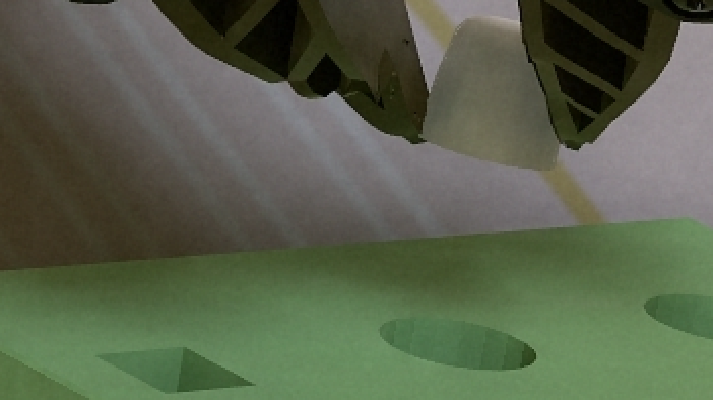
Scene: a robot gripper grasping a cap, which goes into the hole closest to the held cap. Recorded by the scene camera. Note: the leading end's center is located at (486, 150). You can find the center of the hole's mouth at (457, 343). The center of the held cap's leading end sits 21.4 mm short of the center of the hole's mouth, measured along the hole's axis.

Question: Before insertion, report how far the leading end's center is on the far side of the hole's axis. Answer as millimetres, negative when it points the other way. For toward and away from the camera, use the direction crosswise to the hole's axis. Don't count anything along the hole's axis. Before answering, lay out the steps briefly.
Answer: Leading end at (486, 150), hole at (457, 343)
Gap along the axis ≈ 21.4 mm
Pushed straight in, it lands at (453, 337)
Its miss has a component of 5.6 px away from the camera
Scale that way ≈ 2.62 px/mm
Offset = 5.6 / 2.62 = 2.1 mm
Answer: 2.1
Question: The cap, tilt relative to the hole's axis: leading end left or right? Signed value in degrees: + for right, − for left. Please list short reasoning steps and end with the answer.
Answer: Leading end at (486, 150)
10 mm back along its center line: (508, 61)
If it were straight, that would be at (502, 62)
The difference has a component of 6.3 px right
At about 9.27 px/mm, that's 6.3 / 9.27 = 0.7 mm
Its tail end leans asin(0.7 / 10) = 4° that way, so its leading end points left
Answer: -4
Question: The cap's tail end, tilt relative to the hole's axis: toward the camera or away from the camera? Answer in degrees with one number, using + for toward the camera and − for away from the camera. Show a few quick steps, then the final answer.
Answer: If it were straight, the cap would be seen about 75° from end-on
It's seen about 82° from end-on
Its tail end leans 82 - 75 = 7° away from the camera, so its leading end points toward the camera
Answer: -7
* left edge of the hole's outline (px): (378, 329)
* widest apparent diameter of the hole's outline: 159 px
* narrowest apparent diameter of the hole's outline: 46 px
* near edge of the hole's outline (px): (453, 366)
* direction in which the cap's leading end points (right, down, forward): [-0.24, 0.96, 0.15]
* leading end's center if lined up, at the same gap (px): (491, 156)
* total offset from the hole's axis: 2.2 mm
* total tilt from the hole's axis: 8°
